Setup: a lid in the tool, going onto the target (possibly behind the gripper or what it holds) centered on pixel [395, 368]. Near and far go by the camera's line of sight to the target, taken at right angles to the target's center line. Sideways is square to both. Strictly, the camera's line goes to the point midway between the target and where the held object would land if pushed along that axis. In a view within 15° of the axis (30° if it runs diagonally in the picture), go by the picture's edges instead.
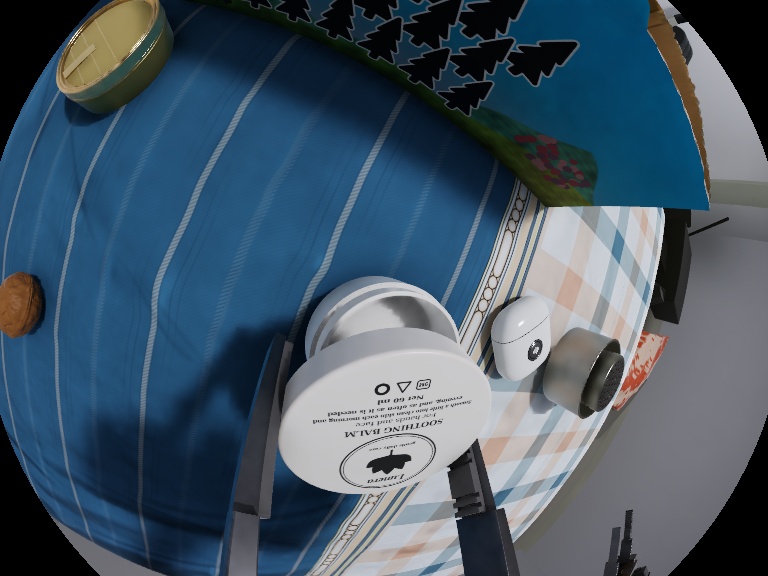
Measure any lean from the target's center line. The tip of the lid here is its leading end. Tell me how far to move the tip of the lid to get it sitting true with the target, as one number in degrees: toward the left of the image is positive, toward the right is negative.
10°
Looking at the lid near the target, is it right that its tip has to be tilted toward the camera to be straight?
No
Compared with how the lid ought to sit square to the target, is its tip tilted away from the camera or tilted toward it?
Toward it
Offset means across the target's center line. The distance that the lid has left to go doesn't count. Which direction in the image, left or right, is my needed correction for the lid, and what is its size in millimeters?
Right, 14.2 mm
